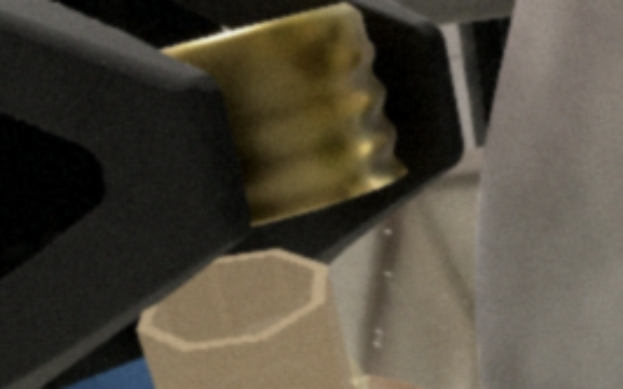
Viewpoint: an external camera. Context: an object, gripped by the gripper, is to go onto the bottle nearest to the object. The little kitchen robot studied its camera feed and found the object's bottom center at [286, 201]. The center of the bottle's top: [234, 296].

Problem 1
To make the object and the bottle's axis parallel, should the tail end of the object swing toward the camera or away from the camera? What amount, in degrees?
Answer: toward, 18 degrees

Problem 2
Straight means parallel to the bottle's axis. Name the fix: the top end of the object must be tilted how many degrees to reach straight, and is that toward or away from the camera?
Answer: 18 degrees toward the camera

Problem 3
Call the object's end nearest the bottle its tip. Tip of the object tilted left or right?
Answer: Right

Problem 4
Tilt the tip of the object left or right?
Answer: Left

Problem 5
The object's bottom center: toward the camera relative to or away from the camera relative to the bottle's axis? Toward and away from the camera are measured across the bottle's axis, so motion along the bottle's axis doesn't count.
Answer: away

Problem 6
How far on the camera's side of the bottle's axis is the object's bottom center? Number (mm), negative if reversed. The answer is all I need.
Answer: -5

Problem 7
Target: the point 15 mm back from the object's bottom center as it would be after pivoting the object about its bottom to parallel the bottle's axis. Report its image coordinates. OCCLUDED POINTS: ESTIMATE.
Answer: [254, 65]

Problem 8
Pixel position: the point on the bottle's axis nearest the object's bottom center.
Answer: [218, 238]

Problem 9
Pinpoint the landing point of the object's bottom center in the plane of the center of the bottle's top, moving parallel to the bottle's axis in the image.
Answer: [299, 259]
